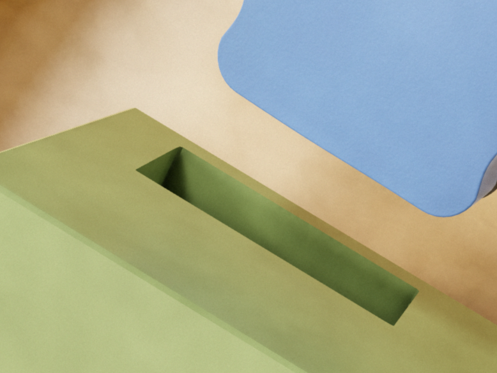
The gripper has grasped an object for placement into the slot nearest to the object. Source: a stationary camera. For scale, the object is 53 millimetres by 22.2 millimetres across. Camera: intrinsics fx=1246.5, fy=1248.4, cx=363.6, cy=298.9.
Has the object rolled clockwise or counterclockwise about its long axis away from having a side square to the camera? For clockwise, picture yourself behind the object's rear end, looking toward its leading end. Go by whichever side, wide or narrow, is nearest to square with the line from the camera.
Clockwise
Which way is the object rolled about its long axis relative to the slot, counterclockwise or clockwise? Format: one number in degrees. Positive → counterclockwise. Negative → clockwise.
-6
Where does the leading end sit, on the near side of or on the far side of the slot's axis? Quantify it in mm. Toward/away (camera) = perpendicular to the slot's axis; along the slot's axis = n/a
Near side, 2 mm
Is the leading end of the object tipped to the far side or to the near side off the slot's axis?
Far side
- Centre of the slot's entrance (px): (281, 231)
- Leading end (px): (346, 143)
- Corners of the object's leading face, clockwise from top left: (213, 80), (265, 69), (473, 203), (439, 227)
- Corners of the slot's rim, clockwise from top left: (131, 167), (180, 145), (420, 290), (394, 326)
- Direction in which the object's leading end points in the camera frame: [-0.46, 0.80, 0.39]
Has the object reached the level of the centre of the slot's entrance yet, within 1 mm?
No
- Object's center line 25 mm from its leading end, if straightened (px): (414, 17)
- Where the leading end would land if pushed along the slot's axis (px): (293, 242)
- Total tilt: 2 degrees
